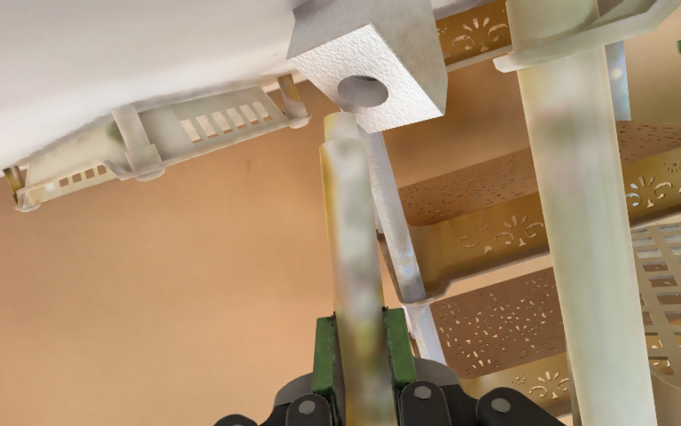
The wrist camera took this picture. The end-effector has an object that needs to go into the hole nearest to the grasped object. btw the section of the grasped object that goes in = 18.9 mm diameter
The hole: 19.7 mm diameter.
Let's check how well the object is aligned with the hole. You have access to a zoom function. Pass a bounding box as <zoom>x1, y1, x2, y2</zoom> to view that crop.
<zoom>210, 40, 460, 290</zoom>
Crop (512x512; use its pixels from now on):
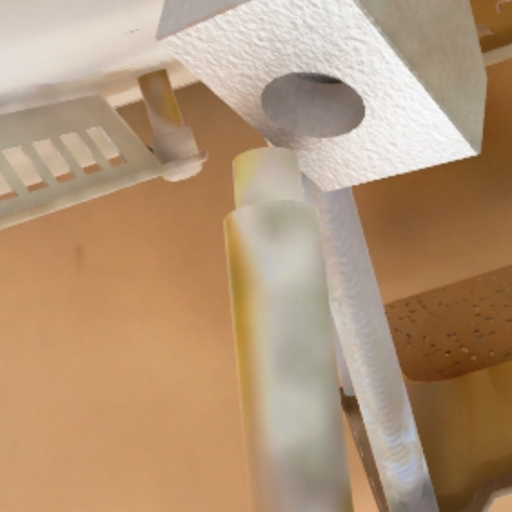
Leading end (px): [265, 160]
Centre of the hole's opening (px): [312, 106]
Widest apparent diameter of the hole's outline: 105 px
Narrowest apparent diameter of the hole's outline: 64 px
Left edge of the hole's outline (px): [260, 97]
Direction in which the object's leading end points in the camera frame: [-0.10, -0.98, 0.17]
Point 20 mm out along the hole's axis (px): [297, 199]
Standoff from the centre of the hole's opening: 5 mm
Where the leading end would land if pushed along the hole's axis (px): [268, 141]
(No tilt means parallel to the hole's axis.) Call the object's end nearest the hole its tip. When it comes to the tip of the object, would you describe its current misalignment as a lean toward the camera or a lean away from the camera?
Toward
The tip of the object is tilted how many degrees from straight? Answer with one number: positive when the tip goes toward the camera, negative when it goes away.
+9°
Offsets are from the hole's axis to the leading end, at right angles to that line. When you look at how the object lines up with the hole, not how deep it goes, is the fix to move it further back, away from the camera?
No
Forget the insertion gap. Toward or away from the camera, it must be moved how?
Toward the camera
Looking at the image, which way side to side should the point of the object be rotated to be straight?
Right
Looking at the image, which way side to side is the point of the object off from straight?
Left
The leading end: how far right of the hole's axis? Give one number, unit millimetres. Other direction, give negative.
-7
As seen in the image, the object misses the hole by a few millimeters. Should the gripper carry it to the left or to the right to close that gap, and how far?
To the right, 7 mm
